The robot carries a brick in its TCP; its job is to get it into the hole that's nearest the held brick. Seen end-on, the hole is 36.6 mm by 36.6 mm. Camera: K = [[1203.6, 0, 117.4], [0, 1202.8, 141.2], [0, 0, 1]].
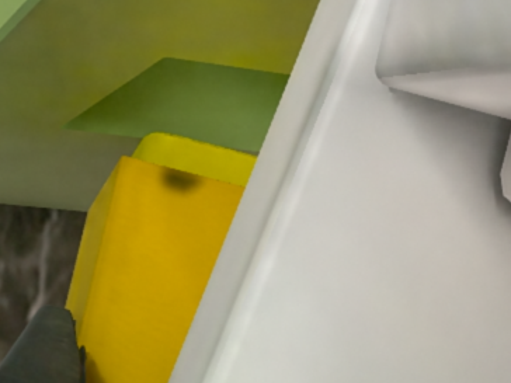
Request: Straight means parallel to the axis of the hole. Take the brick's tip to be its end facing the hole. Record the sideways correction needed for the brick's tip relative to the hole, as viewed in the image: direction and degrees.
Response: Left, 11°
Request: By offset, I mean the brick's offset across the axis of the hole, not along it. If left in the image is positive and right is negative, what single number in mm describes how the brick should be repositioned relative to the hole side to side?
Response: -1 mm
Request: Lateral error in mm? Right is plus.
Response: -1 mm
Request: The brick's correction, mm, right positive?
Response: 1 mm
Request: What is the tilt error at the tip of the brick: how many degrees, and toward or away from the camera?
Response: 4° away from the camera
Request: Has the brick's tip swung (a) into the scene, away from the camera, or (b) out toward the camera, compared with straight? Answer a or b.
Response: a
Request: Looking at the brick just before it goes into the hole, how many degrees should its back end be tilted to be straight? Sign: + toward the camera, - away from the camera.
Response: -4°
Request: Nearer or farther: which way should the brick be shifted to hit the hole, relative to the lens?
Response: Nearer
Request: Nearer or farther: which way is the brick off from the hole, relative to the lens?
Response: Farther
